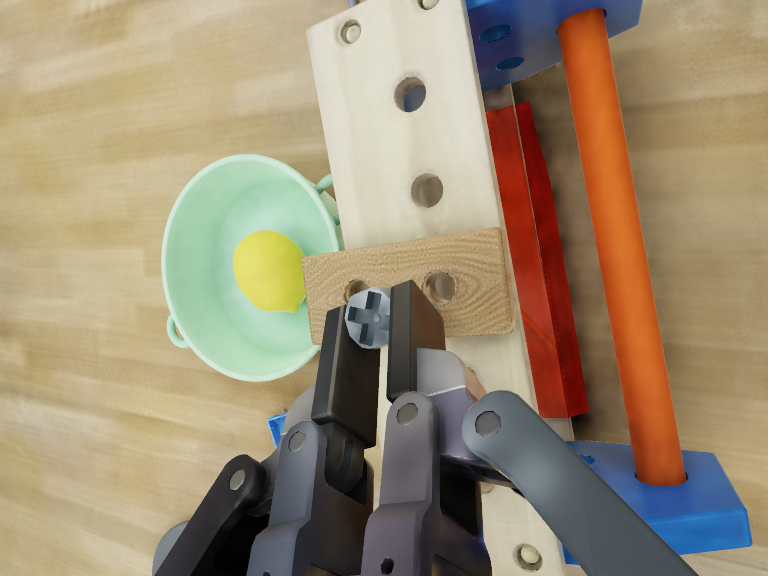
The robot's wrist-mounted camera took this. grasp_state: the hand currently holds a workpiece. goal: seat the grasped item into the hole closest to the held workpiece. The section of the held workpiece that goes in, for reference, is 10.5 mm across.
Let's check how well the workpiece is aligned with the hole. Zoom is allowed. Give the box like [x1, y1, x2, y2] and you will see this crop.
[380, 270, 510, 400]
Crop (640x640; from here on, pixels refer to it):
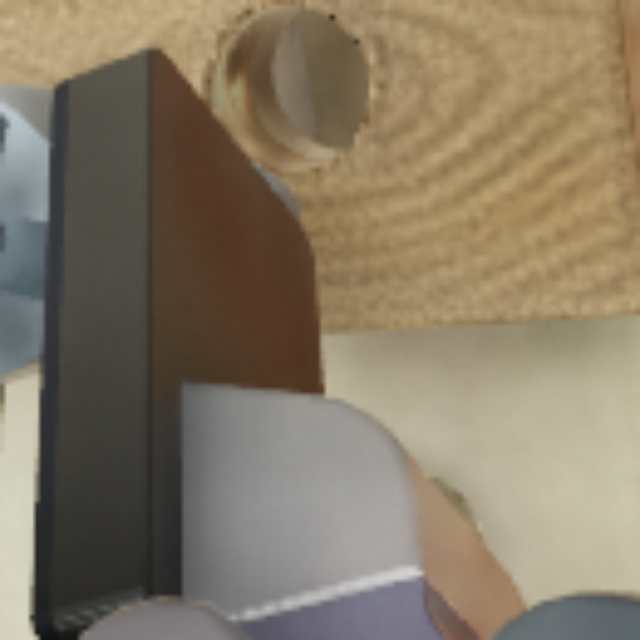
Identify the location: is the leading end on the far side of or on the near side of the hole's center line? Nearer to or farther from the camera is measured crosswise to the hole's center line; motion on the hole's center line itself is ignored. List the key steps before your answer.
Leading end at (253, 221), hole at (286, 89)
Gap along the axis ≈ 3.5 mm
Pushed straight in, it lands at (267, 215)
Its miss has a component of 58.4 px to the far side
Scale that way ≈ 11.83 px/mm
Offset = 58.4 / 11.83 = 4.9 mm
=> Far side
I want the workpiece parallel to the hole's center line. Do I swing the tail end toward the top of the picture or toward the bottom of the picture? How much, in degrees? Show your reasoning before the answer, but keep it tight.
Leading end at (253, 221)
30 mm back along its center line: (102, 230)
If it were straight, that would be at (108, 279)
The difference has a component of 48.6 px toward the top of the picture
At about 14.87 px/mm, that's 48.6 / 14.87 = 3.3 mm
Its tail end leans asin(3.3 / 30) = 6° that way, so its leading end points toward the bottom of the picture
=> Down, 6 degrees
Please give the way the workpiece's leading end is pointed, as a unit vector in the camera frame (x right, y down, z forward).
[0.43, 0.03, 0.90]
